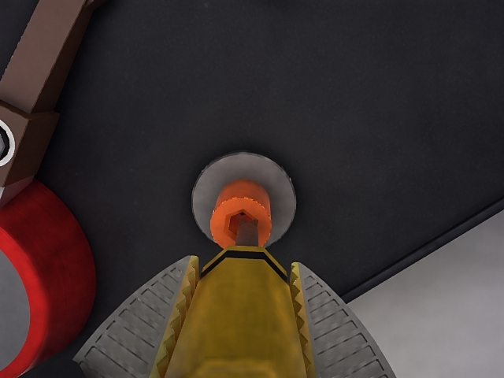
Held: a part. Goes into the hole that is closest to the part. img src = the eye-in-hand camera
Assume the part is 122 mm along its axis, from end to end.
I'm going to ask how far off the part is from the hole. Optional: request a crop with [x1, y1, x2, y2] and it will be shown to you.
[190, 190, 290, 290]
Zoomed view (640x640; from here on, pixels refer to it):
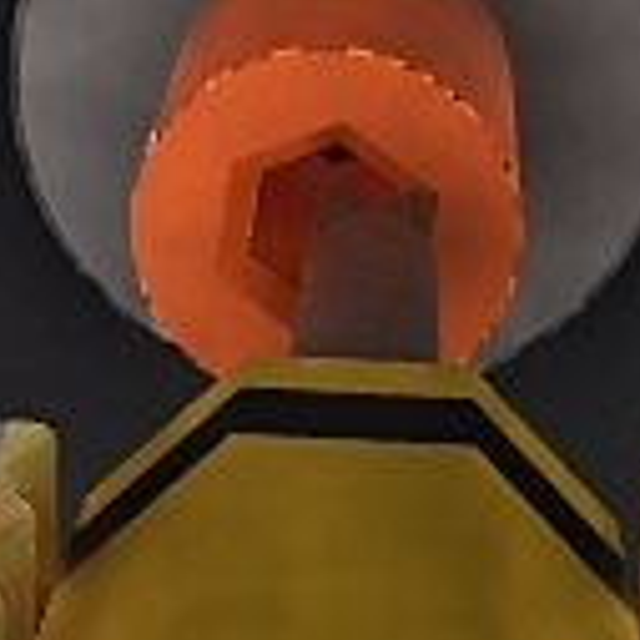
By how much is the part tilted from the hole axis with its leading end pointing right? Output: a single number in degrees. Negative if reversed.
0
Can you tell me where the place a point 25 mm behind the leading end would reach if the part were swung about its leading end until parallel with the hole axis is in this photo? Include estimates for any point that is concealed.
[361, 385]
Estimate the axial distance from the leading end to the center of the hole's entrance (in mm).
2.0
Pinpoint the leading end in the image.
[374, 234]
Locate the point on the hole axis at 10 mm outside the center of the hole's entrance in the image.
[318, 289]
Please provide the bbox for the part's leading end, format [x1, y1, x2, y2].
[318, 179, 430, 288]
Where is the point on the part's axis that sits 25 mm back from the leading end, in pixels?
[366, 342]
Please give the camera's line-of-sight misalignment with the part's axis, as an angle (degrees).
15
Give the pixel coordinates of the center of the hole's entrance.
[325, 234]
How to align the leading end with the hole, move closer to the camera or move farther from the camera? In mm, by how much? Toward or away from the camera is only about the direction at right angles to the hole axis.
1.2 mm farther
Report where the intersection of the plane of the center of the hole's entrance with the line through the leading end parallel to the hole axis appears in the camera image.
[375, 224]
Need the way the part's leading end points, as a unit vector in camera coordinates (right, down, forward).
[0.01, -0.17, 0.99]
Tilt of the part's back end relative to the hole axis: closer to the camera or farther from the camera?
Closer
